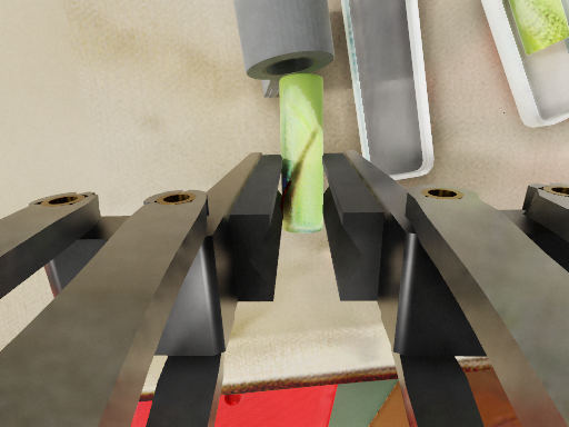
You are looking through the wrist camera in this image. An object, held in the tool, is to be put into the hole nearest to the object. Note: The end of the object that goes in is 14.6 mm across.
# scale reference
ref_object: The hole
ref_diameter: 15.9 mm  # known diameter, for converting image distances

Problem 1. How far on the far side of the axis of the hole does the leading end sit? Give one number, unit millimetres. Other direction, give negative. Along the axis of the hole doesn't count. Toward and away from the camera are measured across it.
4.8

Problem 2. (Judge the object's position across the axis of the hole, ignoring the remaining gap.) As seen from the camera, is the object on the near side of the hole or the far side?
far

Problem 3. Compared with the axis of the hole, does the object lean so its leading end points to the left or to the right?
Right

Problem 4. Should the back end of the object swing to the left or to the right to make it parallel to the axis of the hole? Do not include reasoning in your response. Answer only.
Right

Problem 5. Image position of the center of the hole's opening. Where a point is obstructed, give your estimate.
(290, 66)

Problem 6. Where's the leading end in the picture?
(301, 78)

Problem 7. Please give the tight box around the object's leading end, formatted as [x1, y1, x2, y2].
[279, 72, 323, 83]

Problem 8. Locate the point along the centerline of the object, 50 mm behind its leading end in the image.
(302, 224)

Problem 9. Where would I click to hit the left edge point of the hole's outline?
(265, 71)

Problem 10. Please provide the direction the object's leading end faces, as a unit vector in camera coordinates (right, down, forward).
[-0.02, -0.99, -0.15]

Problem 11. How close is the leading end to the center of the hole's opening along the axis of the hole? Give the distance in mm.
3.0 mm

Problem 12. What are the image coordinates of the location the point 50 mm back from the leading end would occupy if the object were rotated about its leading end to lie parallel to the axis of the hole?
(322, 222)

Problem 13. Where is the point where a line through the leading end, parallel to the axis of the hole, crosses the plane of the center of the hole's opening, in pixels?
(299, 69)
